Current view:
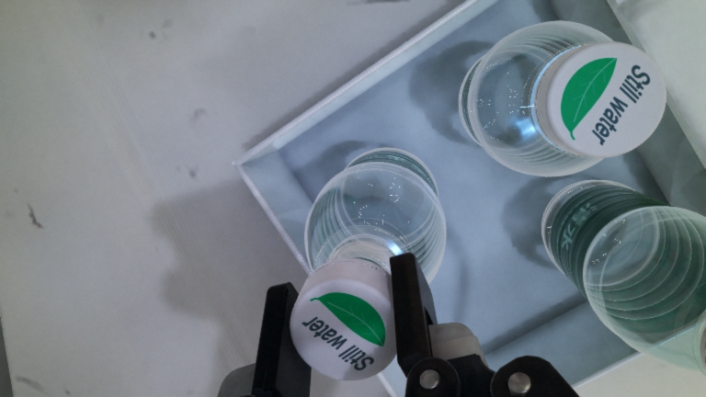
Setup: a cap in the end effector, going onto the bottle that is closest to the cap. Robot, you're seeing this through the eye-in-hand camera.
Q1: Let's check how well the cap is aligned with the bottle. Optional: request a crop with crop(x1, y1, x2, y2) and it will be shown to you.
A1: crop(250, 197, 450, 397)
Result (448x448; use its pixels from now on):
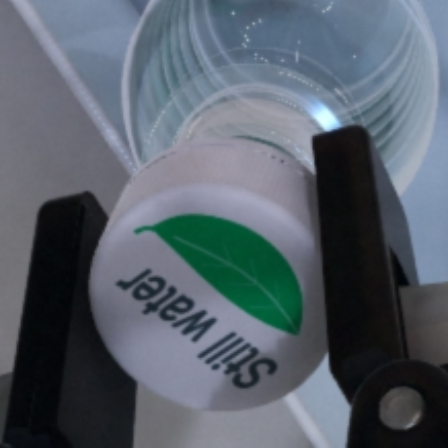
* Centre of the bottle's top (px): (242, 211)
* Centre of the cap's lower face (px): (228, 248)
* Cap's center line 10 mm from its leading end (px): (217, 283)
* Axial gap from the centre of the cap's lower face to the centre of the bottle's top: 4 mm
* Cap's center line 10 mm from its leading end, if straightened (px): (219, 277)
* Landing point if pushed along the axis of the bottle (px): (232, 236)
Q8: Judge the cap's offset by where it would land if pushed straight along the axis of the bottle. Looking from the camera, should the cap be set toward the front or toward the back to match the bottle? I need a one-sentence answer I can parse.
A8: It should be set toward the front.
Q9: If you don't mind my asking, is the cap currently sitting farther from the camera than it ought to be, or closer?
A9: farther
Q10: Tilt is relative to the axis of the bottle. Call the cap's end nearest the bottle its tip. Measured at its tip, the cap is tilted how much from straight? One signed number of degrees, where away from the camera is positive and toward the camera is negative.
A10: -5°
